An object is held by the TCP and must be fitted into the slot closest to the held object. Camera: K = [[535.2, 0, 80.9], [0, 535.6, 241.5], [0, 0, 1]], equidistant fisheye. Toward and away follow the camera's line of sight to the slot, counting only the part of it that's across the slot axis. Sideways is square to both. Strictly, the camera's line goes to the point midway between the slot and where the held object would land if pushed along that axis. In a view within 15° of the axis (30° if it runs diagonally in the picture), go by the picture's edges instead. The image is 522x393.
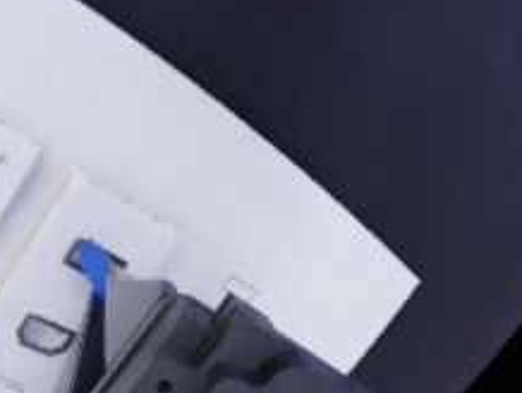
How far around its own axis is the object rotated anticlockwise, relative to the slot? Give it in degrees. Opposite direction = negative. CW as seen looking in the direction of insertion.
-26.2
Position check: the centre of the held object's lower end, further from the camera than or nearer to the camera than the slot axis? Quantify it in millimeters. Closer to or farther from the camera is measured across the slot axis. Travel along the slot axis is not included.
Nearer, 3.2 mm
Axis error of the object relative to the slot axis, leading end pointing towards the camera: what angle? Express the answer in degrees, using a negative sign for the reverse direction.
-1.1
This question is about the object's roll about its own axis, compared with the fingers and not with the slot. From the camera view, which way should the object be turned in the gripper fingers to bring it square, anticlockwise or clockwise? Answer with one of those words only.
anticlockwise
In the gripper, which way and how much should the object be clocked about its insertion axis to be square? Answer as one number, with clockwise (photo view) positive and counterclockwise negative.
-28.0°
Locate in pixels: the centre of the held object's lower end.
(96, 261)
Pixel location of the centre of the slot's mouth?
(95, 262)
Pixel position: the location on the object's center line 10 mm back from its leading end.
(103, 273)
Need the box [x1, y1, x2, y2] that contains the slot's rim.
[68, 243, 121, 280]
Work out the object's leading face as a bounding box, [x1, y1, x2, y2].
[76, 237, 115, 283]
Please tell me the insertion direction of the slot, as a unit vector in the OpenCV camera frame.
[-0.22, -0.42, 0.88]
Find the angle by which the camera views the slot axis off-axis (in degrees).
31.2°
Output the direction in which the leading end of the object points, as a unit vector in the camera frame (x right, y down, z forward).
[-0.21, -0.41, 0.89]
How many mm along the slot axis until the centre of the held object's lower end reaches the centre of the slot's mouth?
4.7 mm
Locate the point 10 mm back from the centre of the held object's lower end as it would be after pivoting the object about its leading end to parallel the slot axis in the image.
(103, 274)
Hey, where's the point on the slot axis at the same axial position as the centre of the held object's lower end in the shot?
(98, 268)
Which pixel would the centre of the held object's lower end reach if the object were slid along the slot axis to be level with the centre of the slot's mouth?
(93, 255)
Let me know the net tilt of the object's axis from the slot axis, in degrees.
1.1°
